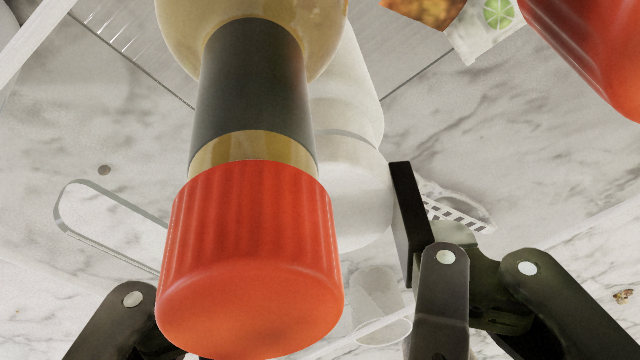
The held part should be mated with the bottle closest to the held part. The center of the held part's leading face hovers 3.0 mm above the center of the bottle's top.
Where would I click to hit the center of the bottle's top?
(324, 175)

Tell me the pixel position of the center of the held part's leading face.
(323, 185)

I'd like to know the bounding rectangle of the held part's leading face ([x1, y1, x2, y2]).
[256, 133, 391, 227]

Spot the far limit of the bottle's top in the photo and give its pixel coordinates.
(331, 213)

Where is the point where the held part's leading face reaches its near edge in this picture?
(314, 133)

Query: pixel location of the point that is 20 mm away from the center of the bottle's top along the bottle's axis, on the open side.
(332, 218)

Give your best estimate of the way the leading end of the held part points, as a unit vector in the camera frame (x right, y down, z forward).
[-0.05, -0.71, 0.70]

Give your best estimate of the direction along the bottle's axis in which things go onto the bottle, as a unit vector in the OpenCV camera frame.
[-0.11, -0.69, 0.72]

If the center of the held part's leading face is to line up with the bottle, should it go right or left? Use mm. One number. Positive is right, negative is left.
0.9

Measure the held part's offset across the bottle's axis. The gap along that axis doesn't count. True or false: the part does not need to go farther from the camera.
True

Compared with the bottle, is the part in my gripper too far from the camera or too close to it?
It's too far from the camera.

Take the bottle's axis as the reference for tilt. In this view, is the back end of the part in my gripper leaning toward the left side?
Yes

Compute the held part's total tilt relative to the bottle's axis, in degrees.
4
